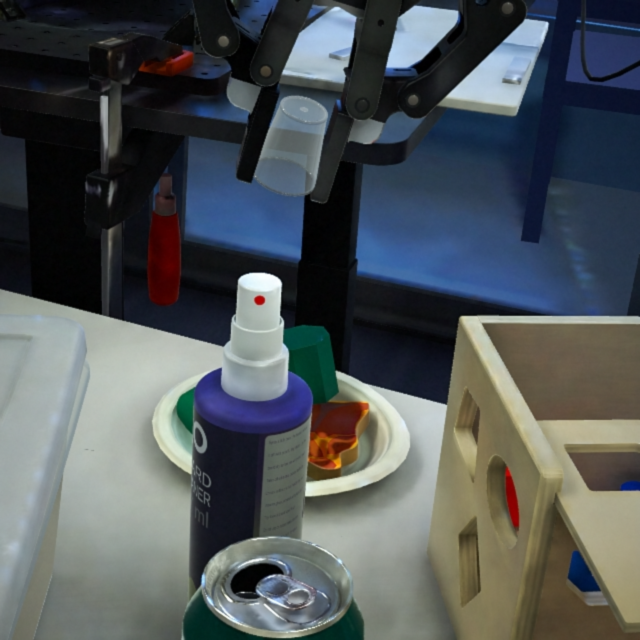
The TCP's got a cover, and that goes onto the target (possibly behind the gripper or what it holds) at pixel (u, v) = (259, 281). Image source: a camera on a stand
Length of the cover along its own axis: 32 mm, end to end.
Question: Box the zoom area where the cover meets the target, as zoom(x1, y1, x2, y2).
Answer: zoom(100, 50, 380, 330)
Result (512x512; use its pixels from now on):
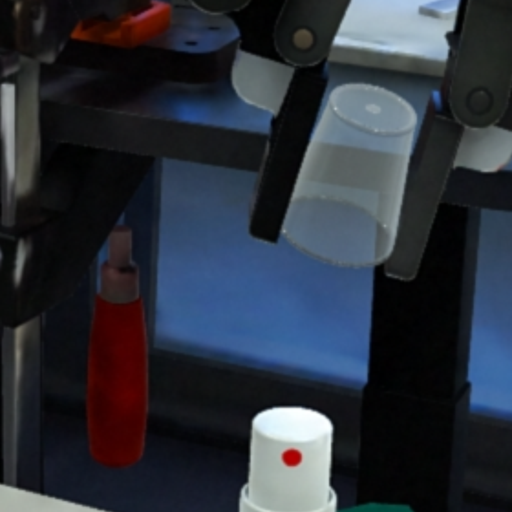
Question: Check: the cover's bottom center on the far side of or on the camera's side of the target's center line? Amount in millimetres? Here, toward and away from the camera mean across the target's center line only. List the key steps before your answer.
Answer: Bottom at [335, 232], target at [292, 422]
Gap along the axis ≈ 43.0 mm
Pushed straight on, it lands at [324, 414]
Its miss has a component of 10.1 px away from the camera
Scale that way ≈ 1.86 px/mm
Offset = 10.1 / 1.86 = 5.4 mm
Final answer: far side, 5.4 mm
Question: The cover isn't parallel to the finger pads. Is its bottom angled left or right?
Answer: right
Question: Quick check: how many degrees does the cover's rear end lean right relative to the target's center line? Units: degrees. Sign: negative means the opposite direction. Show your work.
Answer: Bottom at [335, 232]
30 mm back along its center line: [371, 113]
If it were straight, that would be at [344, 96]
The difference has a component of 28.2 px right
At about 4.81 px/mm, that's 28.2 / 4.81 = 5.9 mm
Its rear end leans asin(5.9 / 30) = 11° that way, so its bottom points left
Final answer: 11
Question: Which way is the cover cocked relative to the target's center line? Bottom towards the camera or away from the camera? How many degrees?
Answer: away, 13°
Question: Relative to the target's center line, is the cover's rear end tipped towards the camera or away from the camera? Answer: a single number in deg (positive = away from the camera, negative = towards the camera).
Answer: -13
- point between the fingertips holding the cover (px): [329, 243]
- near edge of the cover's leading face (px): [331, 264]
